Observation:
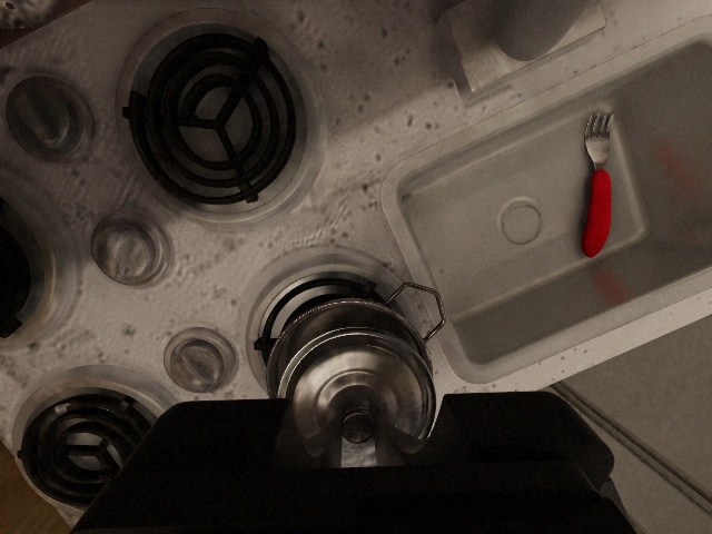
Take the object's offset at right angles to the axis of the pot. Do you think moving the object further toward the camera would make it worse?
No
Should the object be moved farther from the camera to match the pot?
No
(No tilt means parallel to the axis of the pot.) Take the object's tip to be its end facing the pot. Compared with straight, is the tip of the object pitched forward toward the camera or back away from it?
The tip is pitched back away from the camera.
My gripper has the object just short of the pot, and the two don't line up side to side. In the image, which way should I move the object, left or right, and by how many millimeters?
Left, 4 mm
